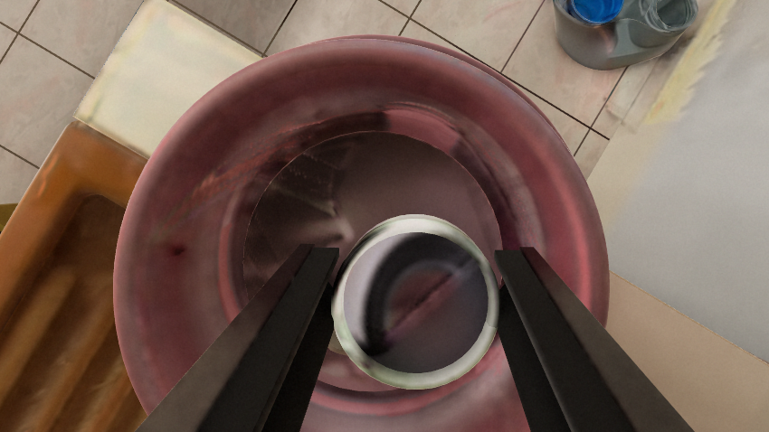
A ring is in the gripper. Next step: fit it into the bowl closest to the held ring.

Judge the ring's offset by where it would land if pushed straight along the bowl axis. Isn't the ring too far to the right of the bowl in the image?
Yes

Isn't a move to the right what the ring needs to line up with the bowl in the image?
No

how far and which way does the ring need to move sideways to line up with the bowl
16.9 mm left
